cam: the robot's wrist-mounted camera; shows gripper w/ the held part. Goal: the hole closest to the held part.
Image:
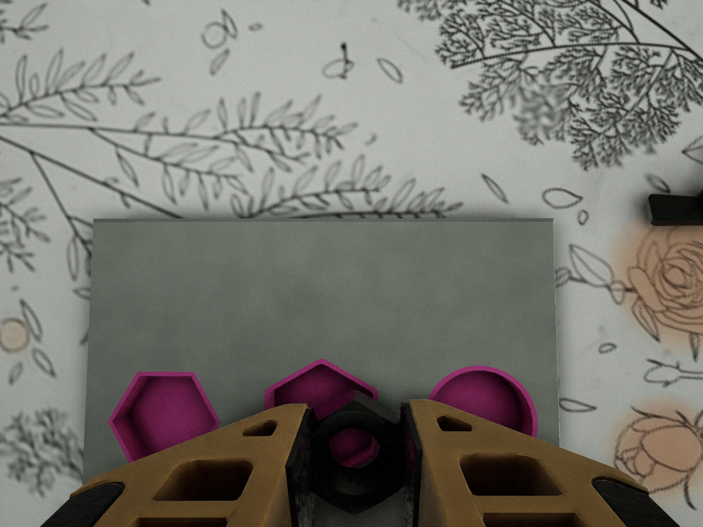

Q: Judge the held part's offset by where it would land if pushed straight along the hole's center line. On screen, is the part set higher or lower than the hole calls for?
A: lower
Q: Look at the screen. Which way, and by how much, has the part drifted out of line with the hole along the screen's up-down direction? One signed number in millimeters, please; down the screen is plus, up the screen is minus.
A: +2.5 mm
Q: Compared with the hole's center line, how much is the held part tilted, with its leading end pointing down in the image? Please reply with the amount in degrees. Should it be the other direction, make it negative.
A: -3
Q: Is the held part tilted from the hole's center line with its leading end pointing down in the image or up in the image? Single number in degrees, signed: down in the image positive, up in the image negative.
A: -3
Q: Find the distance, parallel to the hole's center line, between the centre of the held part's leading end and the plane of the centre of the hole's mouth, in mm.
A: Unclear when looking along the axis: probably 0 to 12 mm. A side view would help.
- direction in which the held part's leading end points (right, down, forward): [0.02, 0.03, 1.00]
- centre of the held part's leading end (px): (354, 440)
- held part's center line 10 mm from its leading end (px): (354, 458)
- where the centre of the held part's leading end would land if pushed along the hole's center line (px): (354, 435)
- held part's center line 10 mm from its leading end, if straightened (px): (354, 455)
